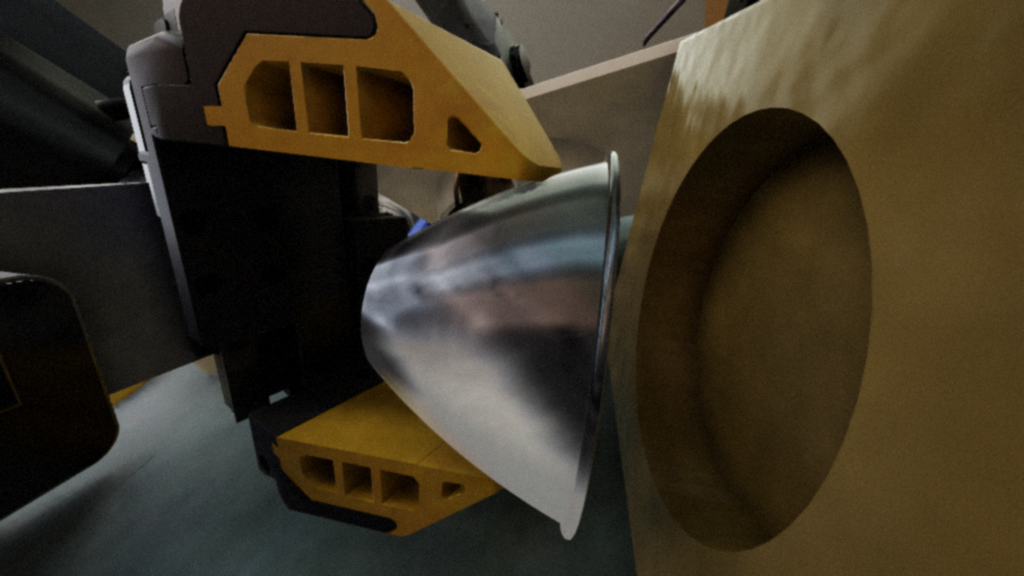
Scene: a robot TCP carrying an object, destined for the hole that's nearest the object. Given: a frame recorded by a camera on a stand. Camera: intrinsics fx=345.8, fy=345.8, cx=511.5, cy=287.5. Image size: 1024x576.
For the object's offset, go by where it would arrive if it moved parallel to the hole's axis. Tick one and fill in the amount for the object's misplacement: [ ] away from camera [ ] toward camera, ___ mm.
Away from camera, 5.3 mm
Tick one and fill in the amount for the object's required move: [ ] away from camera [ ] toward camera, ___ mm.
Toward camera, 5.3 mm
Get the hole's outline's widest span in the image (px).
446 px
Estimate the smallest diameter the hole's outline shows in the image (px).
229 px
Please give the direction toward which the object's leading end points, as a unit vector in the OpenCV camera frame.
[0.98, 0.12, -0.16]
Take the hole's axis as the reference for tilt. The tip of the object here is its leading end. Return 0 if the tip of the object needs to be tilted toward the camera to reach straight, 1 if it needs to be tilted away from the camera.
1
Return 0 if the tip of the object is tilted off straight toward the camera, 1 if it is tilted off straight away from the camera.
0
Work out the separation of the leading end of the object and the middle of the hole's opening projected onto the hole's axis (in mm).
19.5 mm
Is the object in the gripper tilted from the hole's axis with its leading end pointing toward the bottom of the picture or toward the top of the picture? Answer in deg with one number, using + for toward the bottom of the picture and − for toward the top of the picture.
-1
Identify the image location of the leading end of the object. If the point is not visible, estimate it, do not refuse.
[587, 333]
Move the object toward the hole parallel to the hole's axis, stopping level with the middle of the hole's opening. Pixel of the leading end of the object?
[678, 348]
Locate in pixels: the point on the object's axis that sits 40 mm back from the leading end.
[419, 309]
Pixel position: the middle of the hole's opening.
[692, 318]
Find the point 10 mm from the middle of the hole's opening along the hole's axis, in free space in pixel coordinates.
[642, 311]
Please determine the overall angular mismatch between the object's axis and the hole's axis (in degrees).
4°
